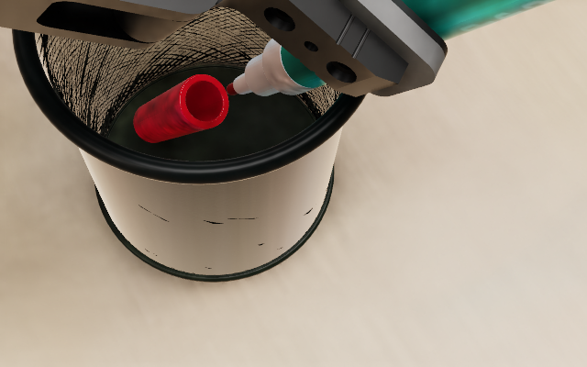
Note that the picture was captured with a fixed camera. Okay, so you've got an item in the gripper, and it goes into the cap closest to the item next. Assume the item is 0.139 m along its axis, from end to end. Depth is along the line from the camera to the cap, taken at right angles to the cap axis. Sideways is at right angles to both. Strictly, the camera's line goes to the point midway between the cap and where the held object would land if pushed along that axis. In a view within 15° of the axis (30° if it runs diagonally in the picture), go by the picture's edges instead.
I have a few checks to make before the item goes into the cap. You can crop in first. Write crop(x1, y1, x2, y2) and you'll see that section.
crop(170, 30, 290, 150)
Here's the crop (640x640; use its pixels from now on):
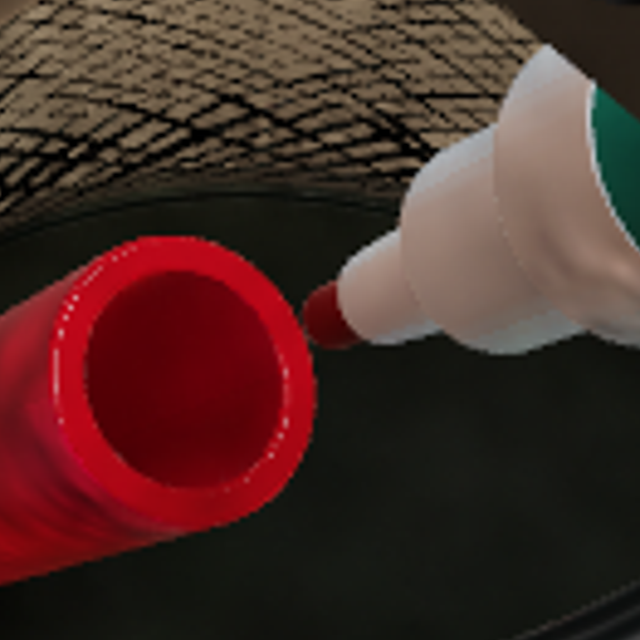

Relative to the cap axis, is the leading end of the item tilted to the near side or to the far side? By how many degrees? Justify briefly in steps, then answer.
If it were straight, the item would be seen about 29° from end-on
It's seen about 29° from end-on
Its tail end leans 29 - 29 = 0°
Answer: 0°

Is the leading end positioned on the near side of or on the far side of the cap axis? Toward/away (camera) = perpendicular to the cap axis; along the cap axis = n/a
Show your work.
Leading end at (321, 322), cap at (186, 380)
Gap along the axis ≈ 11.1 mm
Pushed straight in, it lands at (233, 359)
Its miss has a component of 51.3 px to the far side
Scale that way ≈ 15.48 px/mm
Offset = 51.3 / 15.48 = 3.3 mm
Answer: far side

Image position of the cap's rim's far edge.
(274, 343)

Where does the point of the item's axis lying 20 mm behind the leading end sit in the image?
(493, 247)

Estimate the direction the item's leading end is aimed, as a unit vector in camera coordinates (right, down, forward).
[-0.51, 0.09, 0.86]

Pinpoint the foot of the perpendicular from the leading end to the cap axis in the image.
(273, 343)

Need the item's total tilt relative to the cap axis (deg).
1
